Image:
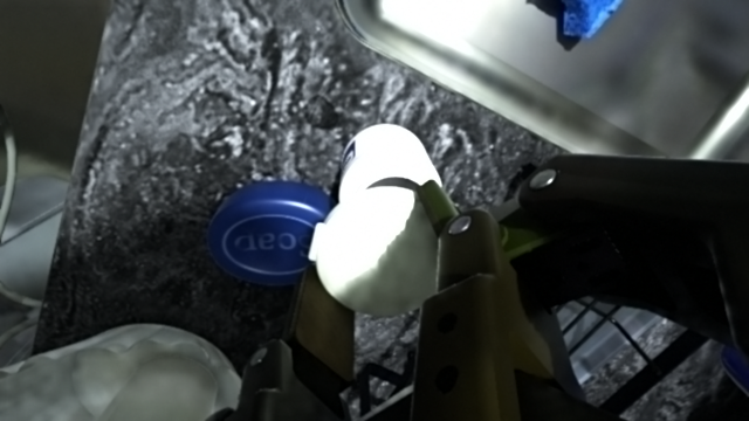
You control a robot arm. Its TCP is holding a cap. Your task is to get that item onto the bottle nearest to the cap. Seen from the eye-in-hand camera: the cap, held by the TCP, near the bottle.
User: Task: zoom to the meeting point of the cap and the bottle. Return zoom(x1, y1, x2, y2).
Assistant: zoom(220, 90, 520, 390)
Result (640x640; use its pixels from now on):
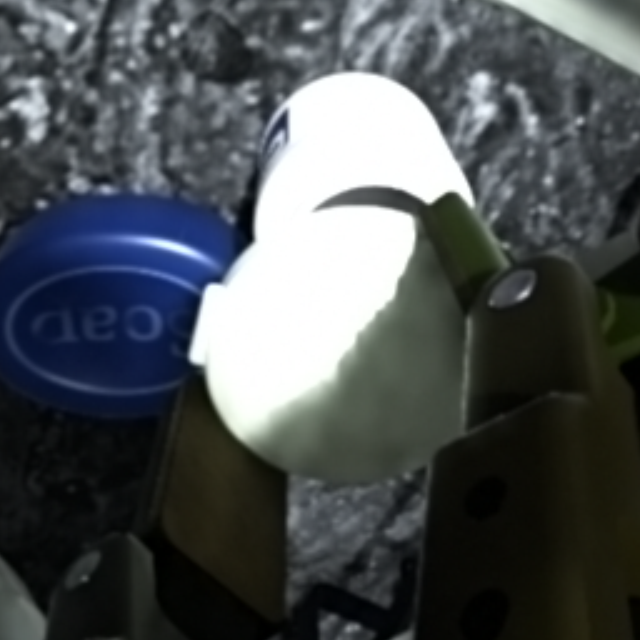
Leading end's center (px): (352, 339)
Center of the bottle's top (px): (371, 262)
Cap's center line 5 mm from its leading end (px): (354, 356)
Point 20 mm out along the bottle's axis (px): (381, 309)
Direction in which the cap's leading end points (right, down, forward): [-0.05, -0.42, 0.90]
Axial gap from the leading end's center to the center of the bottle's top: 46.9 mm
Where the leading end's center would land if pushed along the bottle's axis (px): (335, 220)
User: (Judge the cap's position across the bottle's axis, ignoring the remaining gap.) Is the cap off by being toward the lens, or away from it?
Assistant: Toward the lens, 10.6 mm.
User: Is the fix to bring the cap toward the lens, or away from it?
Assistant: Away from the lens, 10.6 mm.
